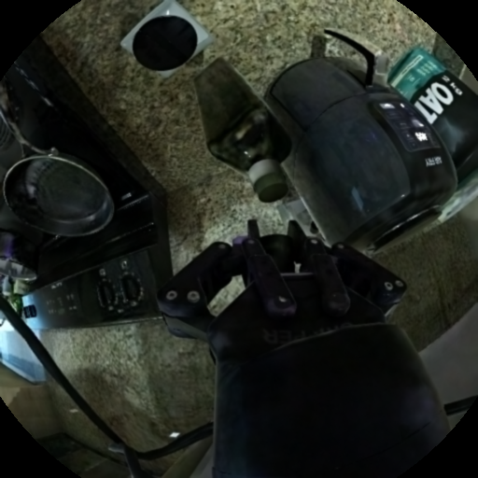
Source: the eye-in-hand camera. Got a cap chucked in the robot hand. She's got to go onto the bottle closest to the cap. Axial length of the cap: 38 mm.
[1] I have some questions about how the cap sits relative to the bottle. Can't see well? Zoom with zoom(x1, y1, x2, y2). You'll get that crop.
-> zoom(170, 150, 320, 300)
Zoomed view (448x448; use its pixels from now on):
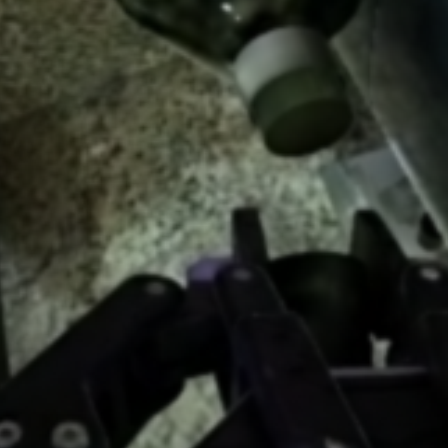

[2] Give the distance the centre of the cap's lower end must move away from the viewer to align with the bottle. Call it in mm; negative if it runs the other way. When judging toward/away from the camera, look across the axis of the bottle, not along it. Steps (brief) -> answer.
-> Leading end at [310, 273], bottle at [309, 129]
Gap along the axis ≈ 37.9 mm
Pushed straight on, it lands at [271, 158]
Its miss has a component of 13.5 px away from the viewer
Scale that way ≈ 1.81 px/mm
Offset = 13.5 / 1.81 = 7.5 mm
Answer: -7.5

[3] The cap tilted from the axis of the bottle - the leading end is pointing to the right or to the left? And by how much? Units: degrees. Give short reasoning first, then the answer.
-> Leading end at [310, 273]
10 mm back along its center line: [313, 309]
If it were straight, that would be at [322, 307]
The difference has a component of 8.9 px to the left
At about 3.76 px/mm, that's 8.9 / 3.76 = 2.4 mm
Its back end leans asin(2.4 / 10) = 14° that way, so its leading end points to the right
Answer: 14° right
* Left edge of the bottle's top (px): [264, 146]
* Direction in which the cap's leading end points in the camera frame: [0.00, -0.93, 0.37]
